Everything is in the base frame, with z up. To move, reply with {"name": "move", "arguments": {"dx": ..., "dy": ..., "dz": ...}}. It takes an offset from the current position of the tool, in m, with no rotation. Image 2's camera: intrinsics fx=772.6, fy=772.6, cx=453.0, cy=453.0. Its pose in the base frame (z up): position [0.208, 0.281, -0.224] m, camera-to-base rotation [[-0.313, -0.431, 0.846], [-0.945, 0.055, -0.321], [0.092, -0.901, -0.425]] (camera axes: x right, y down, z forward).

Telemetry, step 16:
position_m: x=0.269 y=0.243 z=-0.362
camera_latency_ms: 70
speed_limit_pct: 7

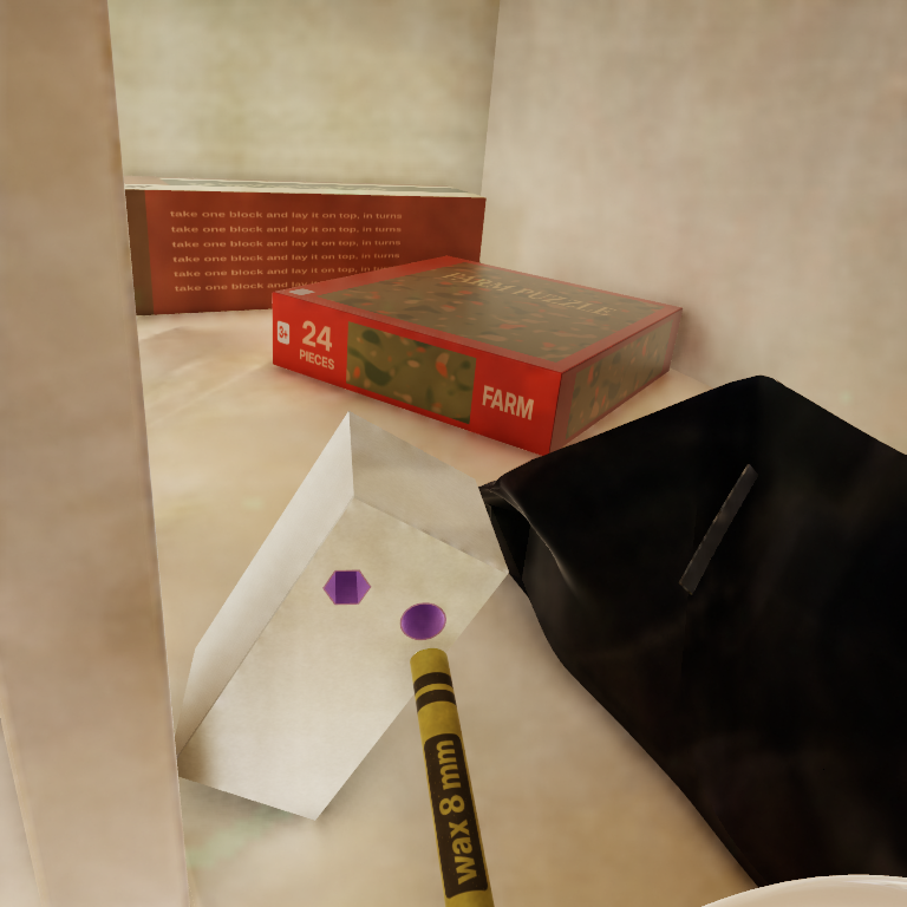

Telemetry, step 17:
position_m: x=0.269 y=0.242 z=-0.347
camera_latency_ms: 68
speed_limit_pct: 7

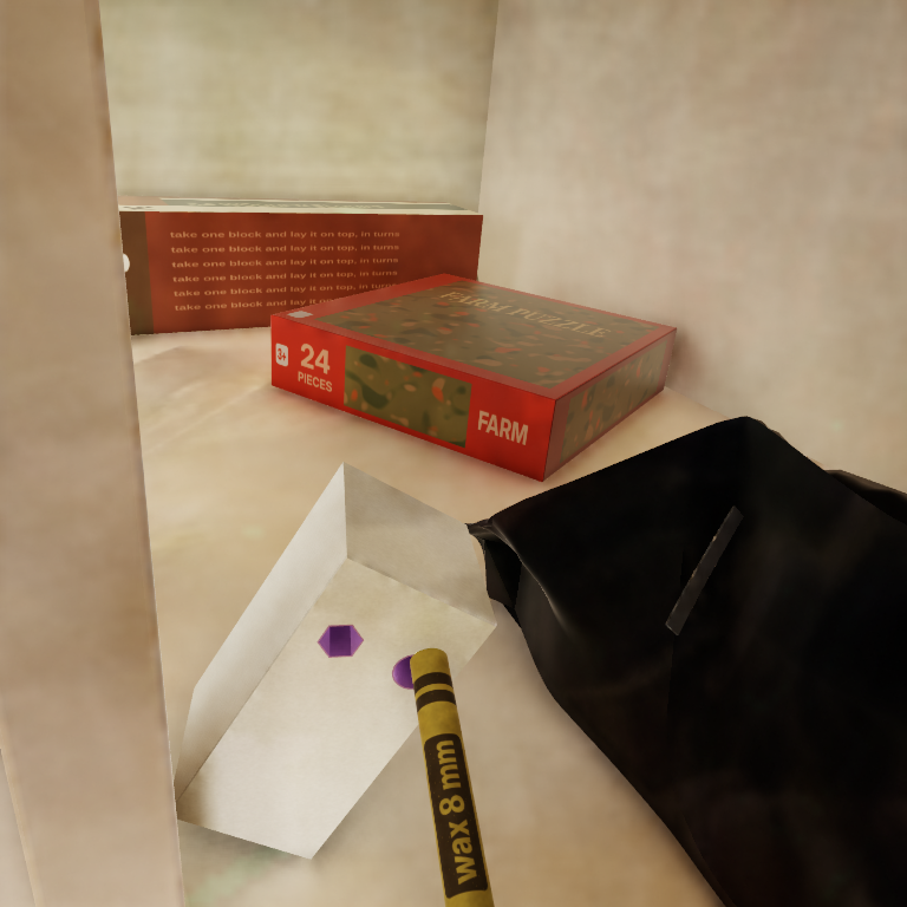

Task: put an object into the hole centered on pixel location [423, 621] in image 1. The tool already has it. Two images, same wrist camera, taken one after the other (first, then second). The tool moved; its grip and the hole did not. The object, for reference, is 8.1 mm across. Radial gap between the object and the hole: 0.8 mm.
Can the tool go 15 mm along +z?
{"name": "move", "arguments": {"dx": 0.000, "dy": 0.000, "dz": 0.015}}
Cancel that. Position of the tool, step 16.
x=0.269 y=0.243 z=-0.362
